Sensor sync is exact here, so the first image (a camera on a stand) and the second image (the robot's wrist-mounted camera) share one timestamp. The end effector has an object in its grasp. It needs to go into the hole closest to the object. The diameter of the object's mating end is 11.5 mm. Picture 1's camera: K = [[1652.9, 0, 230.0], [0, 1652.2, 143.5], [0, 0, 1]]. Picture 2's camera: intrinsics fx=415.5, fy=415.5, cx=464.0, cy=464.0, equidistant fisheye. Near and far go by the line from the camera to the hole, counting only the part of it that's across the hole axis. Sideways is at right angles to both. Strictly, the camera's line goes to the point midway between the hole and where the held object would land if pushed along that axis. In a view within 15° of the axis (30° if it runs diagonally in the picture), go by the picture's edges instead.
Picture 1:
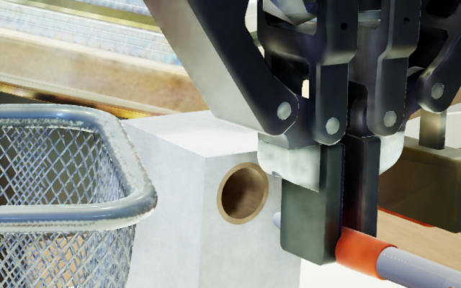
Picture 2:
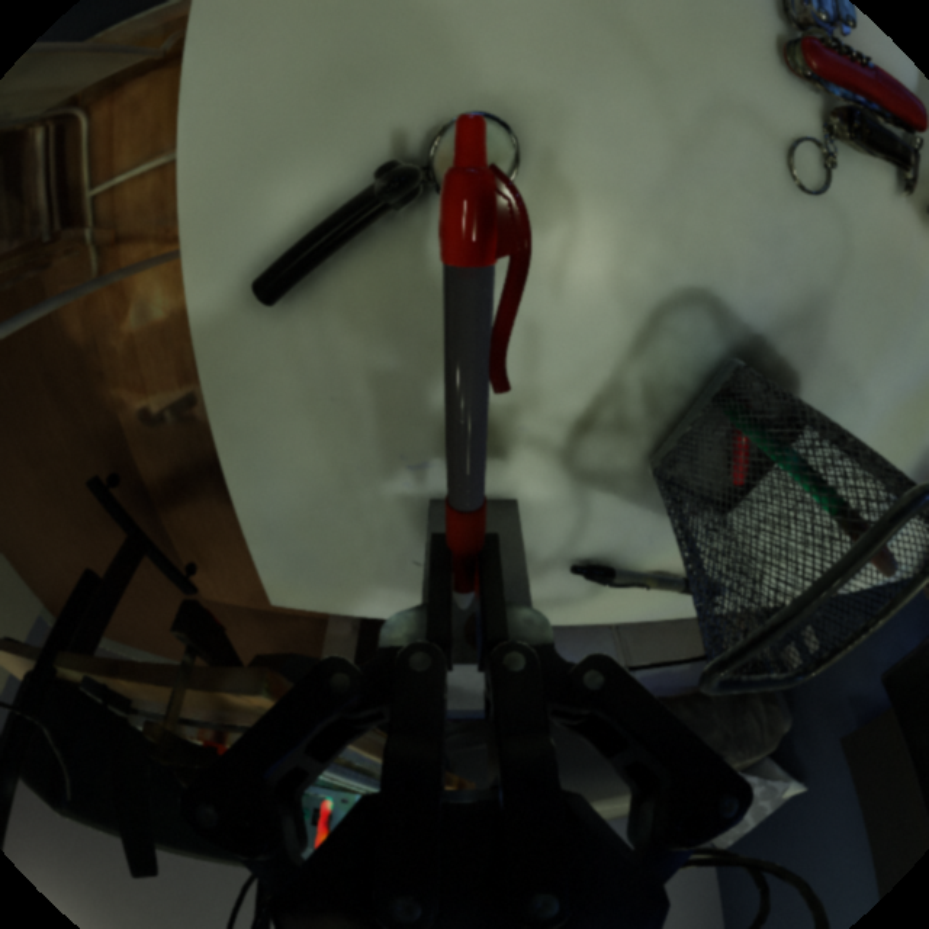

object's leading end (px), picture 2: [463, 604]
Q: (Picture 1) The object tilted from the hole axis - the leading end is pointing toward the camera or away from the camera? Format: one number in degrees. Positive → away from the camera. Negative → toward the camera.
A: +1
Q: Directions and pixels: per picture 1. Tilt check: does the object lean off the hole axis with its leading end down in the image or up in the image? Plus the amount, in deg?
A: 2° down
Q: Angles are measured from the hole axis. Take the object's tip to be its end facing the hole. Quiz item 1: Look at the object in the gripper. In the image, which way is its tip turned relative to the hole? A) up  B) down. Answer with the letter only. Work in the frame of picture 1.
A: B
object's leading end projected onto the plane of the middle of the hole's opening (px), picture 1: [267, 214]
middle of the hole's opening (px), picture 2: [492, 630]
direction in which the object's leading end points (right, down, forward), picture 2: [-0.01, 0.76, 0.64]
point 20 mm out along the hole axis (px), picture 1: [281, 210]
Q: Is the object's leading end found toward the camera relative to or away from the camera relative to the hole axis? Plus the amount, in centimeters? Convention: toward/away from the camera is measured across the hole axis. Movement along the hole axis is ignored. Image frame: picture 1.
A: 1.31 cm away
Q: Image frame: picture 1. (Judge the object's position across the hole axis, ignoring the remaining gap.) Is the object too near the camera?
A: No
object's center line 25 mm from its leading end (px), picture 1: [326, 237]
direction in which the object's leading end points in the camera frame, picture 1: [-0.58, -0.20, 0.79]
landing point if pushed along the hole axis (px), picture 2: [463, 611]
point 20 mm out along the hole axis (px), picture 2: [496, 600]
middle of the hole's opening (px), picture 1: [243, 193]
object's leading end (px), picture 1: [277, 218]
